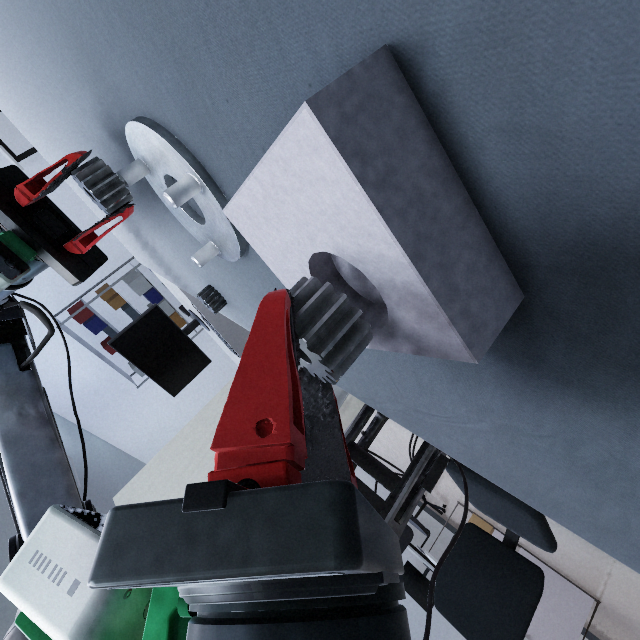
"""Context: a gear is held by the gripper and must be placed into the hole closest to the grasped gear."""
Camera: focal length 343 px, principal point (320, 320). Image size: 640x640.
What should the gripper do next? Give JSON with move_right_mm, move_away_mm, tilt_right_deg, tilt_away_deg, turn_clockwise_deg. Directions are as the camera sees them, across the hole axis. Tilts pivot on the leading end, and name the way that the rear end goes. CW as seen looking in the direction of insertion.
{"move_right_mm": -2.1, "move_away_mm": -4.6, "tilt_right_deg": -1, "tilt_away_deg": -1, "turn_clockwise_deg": 0}
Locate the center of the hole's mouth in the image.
(346, 292)
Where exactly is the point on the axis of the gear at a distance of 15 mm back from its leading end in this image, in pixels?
(313, 334)
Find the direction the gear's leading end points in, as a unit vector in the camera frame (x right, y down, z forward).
[0.64, -0.70, 0.32]
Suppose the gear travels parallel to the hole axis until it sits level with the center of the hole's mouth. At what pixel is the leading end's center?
(346, 299)
